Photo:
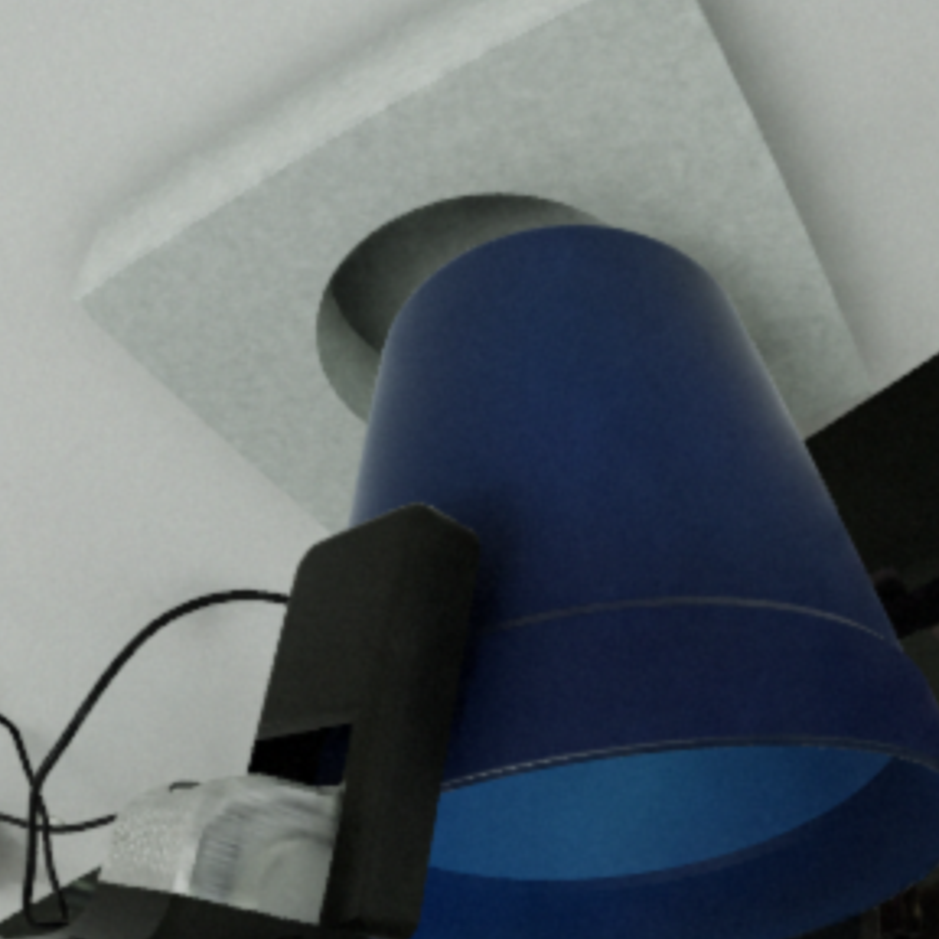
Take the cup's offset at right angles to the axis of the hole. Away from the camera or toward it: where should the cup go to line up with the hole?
Away from it
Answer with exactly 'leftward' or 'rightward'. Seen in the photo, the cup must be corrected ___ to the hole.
leftward
